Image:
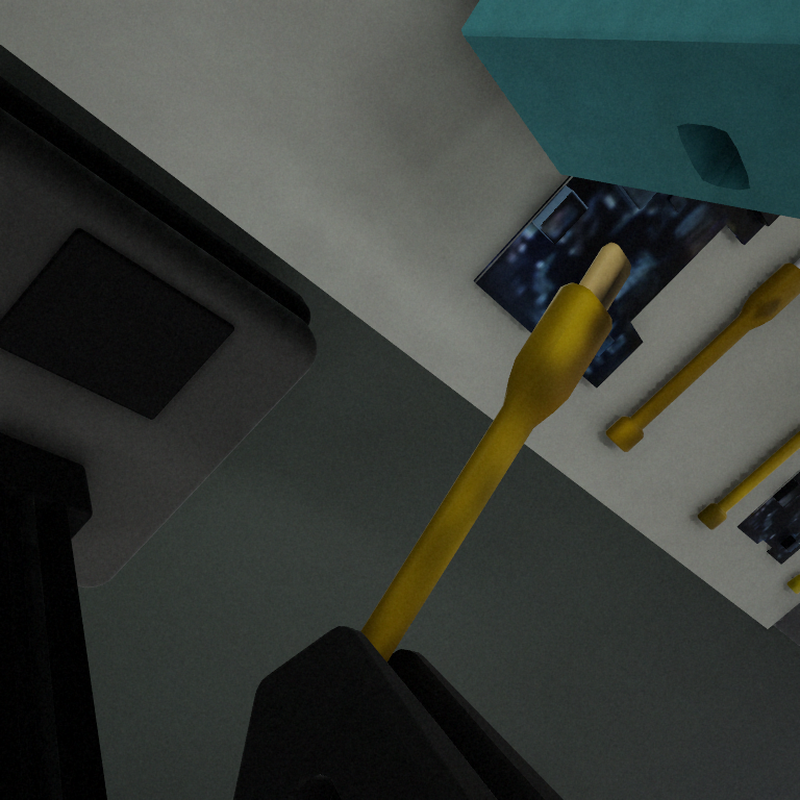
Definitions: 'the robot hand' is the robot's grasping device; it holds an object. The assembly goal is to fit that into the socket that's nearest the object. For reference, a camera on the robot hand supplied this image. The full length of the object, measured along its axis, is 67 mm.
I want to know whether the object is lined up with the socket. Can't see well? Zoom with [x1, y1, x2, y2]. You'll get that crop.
[350, 100, 800, 550]
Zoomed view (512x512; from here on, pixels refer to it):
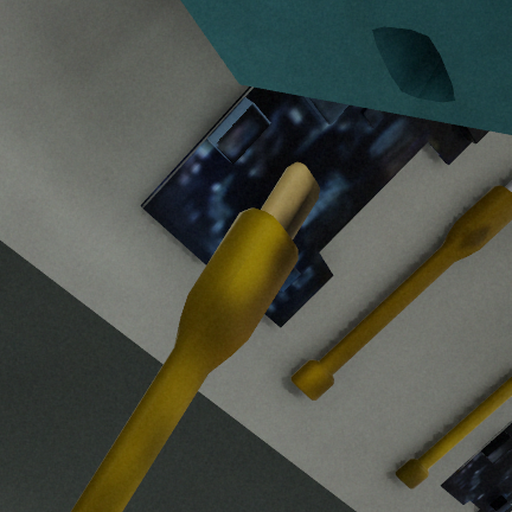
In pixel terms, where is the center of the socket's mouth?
(414, 65)
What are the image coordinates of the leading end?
(307, 175)
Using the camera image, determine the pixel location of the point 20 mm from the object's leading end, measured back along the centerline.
(211, 329)
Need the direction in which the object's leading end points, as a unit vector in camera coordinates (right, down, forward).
[0.54, -0.84, 0.06]
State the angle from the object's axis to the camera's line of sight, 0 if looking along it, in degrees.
69.2°
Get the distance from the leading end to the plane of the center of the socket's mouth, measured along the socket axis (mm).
12 mm
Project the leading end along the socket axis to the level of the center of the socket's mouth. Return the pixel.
(365, 81)
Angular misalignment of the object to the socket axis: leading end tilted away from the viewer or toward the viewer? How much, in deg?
away, 1.0°
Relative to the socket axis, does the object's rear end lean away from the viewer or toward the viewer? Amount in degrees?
toward, 1.0°
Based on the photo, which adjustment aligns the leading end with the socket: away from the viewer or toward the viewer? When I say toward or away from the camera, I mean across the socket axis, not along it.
toward
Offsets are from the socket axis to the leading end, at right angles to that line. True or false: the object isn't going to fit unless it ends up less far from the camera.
True
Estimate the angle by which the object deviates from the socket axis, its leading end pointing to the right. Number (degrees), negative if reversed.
0.7
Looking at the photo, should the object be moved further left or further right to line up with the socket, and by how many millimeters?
Further right, 4 mm
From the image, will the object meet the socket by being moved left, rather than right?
No
